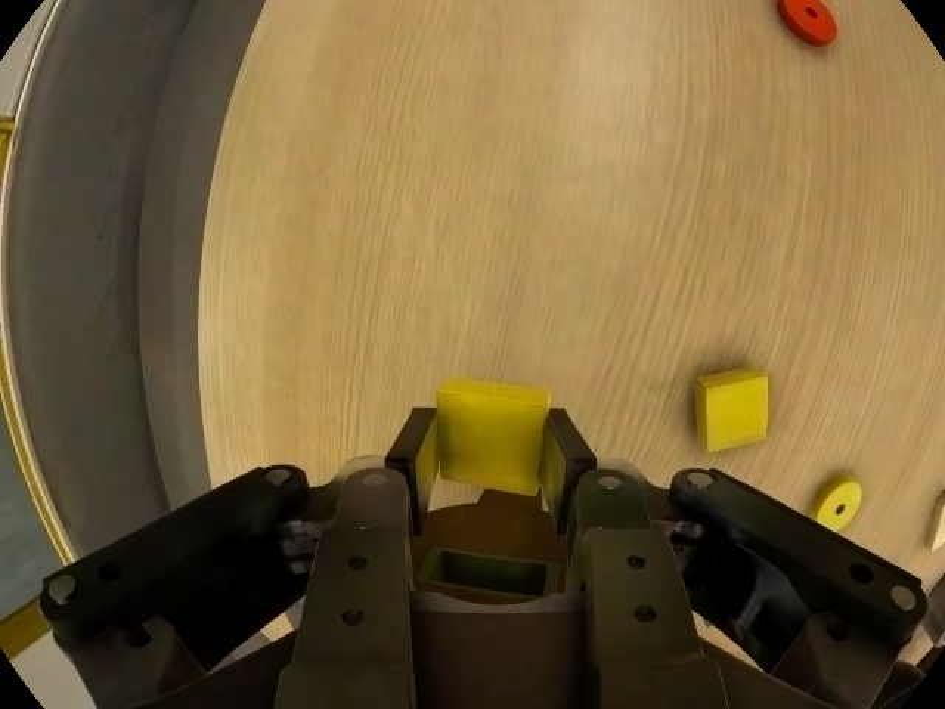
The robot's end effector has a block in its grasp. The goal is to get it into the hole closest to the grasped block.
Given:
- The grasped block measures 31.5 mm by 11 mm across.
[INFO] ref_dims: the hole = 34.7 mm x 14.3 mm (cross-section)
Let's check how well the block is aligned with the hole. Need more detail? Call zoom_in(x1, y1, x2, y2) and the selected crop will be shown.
zoom_in(240, 349, 600, 709)
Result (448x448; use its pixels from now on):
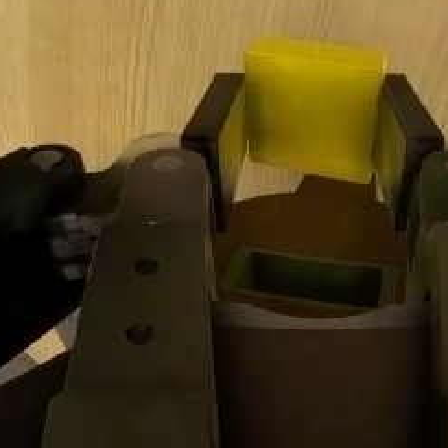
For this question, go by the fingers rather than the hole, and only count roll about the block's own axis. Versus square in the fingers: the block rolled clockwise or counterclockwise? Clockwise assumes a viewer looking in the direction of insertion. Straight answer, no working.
clockwise
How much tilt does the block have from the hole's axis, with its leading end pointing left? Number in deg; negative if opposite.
1
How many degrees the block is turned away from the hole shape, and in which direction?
4° clockwise
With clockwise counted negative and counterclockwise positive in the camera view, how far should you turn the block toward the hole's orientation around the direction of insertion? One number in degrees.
+4°
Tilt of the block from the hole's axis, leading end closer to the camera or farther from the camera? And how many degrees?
7° farther
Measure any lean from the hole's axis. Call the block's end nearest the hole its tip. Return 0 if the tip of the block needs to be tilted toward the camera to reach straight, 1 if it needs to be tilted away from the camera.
0
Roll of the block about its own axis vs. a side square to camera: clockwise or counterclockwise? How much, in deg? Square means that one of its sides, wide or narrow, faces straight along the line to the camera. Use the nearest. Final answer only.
15° clockwise
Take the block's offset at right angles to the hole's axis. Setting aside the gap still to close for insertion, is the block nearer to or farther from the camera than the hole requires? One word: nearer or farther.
farther
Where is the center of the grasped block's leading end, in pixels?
(312, 162)
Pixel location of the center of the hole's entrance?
(310, 279)
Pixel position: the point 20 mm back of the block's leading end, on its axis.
(314, 96)
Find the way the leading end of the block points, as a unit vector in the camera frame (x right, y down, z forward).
[0.00, 0.94, 0.33]
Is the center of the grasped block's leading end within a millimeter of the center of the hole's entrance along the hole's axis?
no
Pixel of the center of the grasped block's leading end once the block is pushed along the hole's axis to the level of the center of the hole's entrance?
(311, 230)
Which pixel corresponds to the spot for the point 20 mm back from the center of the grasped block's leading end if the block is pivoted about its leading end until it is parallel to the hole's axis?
(313, 92)
